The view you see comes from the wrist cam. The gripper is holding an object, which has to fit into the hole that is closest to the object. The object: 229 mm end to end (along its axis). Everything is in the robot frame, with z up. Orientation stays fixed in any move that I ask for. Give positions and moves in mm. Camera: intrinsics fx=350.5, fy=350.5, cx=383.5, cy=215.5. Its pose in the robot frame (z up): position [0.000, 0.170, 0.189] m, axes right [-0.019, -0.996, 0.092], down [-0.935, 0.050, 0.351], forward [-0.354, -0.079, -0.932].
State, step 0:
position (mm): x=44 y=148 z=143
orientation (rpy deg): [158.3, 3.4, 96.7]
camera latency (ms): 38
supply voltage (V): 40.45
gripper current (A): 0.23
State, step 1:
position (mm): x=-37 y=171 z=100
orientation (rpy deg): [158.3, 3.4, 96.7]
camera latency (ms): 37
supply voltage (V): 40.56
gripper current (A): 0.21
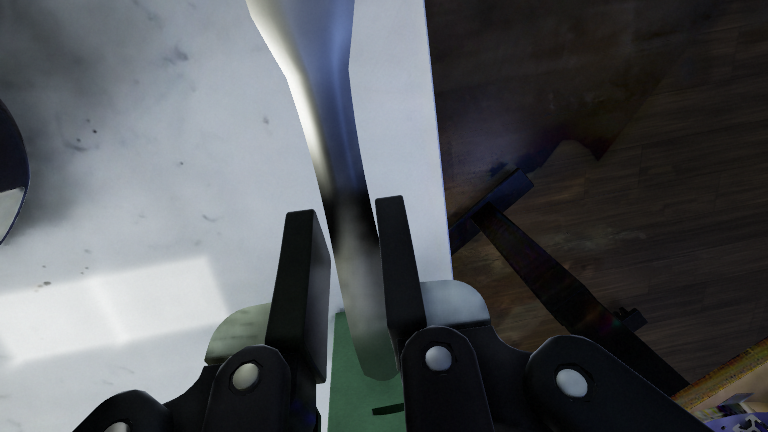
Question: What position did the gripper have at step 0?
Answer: x=44 y=148 z=143

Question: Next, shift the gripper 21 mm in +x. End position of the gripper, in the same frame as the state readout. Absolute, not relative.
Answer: x=-16 y=171 z=100

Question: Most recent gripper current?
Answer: 0.21 A

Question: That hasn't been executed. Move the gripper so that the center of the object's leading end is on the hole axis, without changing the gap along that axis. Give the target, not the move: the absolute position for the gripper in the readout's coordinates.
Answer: x=-37 y=171 z=99
